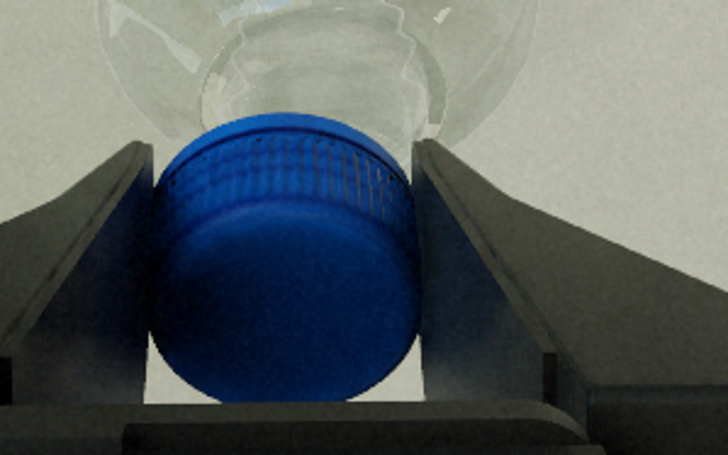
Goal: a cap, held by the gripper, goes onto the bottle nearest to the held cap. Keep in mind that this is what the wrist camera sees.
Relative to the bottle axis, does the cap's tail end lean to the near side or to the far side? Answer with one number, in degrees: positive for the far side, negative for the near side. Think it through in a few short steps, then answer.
If it were straight, the cap would be seen about 44° from end-on
It's seen about 39° from end-on
Its tail end leans 44 - 39 = 5° to the near side, so its leading end points to the far side
Final answer: -5
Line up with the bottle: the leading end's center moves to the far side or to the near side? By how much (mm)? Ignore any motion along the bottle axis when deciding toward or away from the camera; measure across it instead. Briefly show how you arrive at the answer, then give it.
Leading end at (282, 221), bottle at (328, 195)
Gap along the axis ≈ 4.2 mm
Pushed straight on, it lands at (282, 197)
Its miss has a component of 0.8 px to the far side
Scale that way ≈ 6.12 px/mm
Offset = 0.8 / 6.12 = 0.1 mm
Final answer: 0.1 mm to the near side
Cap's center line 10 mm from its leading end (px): (284, 278)
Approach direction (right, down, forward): [-0.02, -0.57, 0.82]
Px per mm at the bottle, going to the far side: 6.1
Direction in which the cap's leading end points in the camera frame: [-0.03, -0.51, 0.86]
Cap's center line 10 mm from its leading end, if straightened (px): (284, 283)
